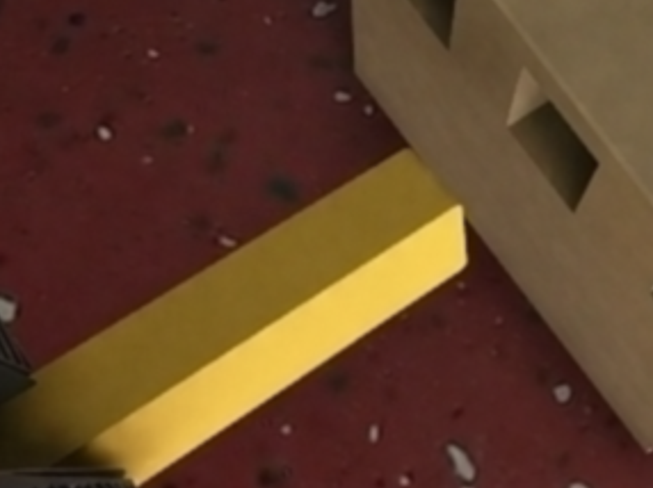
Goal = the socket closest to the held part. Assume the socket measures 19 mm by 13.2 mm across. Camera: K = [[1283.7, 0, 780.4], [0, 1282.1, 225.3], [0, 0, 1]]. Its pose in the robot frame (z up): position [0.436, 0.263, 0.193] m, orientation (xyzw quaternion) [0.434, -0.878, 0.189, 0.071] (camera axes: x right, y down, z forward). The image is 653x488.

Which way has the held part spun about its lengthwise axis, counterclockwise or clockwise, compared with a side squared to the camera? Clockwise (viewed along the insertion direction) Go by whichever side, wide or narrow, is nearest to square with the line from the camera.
counterclockwise

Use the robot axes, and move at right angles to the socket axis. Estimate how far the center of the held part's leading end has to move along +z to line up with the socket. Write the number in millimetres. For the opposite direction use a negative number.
-1.7

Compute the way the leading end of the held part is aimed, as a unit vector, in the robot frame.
[0.00, -1.00, -0.05]

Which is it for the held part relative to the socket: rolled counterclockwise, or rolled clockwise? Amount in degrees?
counterclockwise, 13.4 deg

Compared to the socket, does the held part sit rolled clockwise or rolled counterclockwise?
counterclockwise

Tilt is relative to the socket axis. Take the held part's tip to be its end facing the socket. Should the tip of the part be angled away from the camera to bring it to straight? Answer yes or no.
no

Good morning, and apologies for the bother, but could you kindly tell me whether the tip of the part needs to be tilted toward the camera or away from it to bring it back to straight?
Toward

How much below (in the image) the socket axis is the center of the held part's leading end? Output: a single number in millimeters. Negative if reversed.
-0.7

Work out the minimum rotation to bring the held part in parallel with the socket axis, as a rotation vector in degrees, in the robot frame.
[-3, 0, 0]

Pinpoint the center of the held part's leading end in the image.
(440, 207)

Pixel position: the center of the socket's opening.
(549, 143)

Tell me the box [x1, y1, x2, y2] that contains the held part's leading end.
[410, 144, 467, 265]

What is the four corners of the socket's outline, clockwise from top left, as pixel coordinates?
(522, 64), (599, 163), (573, 214), (505, 126)

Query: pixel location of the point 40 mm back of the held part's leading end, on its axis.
(77, 439)

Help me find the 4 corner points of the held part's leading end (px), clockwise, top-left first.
(410, 144), (461, 202), (467, 265), (420, 212)

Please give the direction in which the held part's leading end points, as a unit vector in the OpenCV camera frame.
[0.72, -0.54, 0.44]

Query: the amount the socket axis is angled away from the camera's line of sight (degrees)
73.1 deg

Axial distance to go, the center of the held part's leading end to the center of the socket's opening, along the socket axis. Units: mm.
14.4 mm

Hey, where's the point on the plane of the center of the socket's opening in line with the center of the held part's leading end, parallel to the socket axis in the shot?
(549, 136)

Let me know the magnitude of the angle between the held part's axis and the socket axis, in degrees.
2.7 deg
